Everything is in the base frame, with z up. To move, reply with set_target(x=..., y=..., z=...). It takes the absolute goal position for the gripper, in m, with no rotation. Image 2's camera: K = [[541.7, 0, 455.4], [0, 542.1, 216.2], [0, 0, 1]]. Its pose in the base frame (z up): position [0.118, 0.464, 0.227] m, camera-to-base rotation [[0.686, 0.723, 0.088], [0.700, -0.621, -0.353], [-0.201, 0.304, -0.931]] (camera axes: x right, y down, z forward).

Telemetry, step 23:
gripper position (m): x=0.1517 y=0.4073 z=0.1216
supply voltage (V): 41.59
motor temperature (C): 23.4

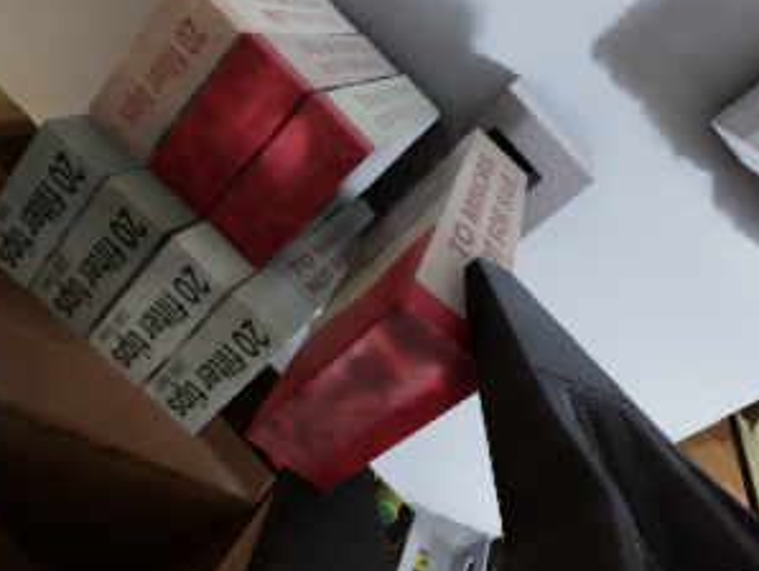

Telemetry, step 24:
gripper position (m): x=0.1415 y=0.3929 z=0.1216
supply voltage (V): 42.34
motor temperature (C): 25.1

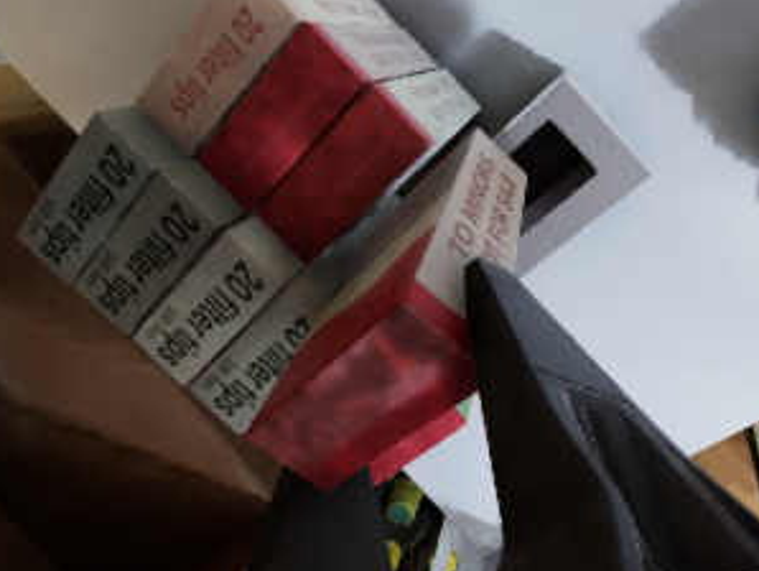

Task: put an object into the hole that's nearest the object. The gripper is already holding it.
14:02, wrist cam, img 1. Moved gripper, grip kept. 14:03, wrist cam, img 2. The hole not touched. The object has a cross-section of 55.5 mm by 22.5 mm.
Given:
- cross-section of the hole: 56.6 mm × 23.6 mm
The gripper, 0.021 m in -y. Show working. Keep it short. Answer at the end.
Now at x=0.1415 y=0.3929 z=0.1216
Move by x=0.0000 y=-0.0210 z=0.0000
x: 0.1415 + 0.0000 = 0.1415
y: 0.3929 - 0.0210 = 0.3719
z: 0.1216 + 0.0000 = 0.1216
=> set_target(x=0.1415, y=0.3719, z=0.1216)

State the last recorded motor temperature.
25.1 C
